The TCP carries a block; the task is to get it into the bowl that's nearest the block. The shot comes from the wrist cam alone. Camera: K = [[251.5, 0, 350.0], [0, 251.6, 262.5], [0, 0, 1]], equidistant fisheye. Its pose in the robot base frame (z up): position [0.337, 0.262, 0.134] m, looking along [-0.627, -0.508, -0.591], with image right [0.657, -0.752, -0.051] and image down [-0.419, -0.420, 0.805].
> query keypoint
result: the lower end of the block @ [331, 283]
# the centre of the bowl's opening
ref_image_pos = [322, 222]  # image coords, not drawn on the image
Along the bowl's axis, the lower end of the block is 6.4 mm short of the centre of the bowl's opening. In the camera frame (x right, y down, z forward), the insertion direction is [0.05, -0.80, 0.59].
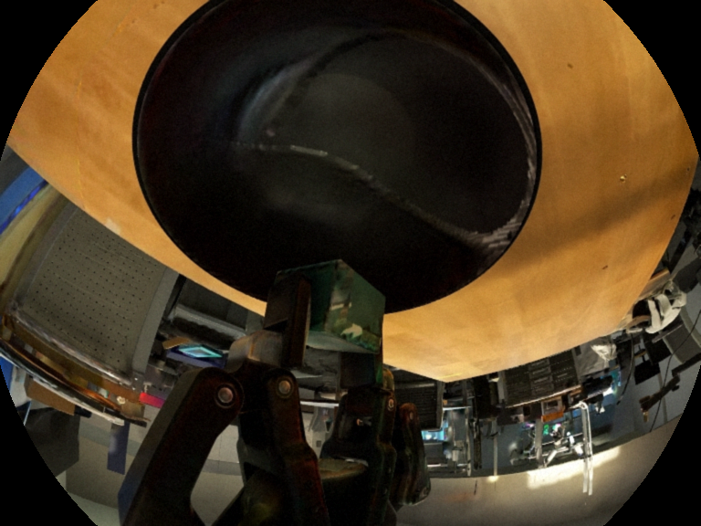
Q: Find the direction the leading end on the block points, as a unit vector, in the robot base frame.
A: [0.19, -0.01, -0.98]
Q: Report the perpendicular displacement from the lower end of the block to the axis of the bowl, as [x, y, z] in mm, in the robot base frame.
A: [24.3, 24.0, 0.0]
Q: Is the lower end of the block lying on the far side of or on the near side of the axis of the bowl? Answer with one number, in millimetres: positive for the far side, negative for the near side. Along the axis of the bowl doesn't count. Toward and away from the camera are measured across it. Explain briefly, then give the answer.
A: Leading end at [331, 283], bowl at [322, 222]
Gap along the axis ≈ 6.4 mm
Pushed straight in, it lands at [332, 272]
Its miss has a component of 48.0 px to the far side
Scale that way ≈ 1.44 px/mm
Offset = 48.0 / 1.44 = 33.3 mm
Final answer: 33.3
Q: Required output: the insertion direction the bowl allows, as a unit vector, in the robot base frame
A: [0.00, 0.00, -1.00]
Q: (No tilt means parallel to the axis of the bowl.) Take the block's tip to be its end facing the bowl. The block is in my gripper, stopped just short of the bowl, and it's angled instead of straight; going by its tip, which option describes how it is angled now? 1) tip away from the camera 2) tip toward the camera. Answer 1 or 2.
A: 2
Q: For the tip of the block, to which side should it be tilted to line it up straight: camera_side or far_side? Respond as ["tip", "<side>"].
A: ["tip", "far_side"]
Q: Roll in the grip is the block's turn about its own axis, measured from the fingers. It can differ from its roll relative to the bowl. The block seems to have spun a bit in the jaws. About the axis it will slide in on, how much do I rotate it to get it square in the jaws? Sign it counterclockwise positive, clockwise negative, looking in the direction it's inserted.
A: 8°
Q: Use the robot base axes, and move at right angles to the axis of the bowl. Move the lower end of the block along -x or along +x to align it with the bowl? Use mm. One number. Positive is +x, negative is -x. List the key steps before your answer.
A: Move right ≈ -7.3 mm, along [0.53, -0.85, 0.00]
Move to the far side ≈ -33.4 mm, along [-0.85, -0.53, 0.00]
x: -7.3 × 0.53 + -33.4 × -0.85 = 24.5 mm
Final answer: 24.5
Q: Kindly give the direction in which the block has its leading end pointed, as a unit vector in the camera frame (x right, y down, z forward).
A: [0.18, -0.87, 0.46]
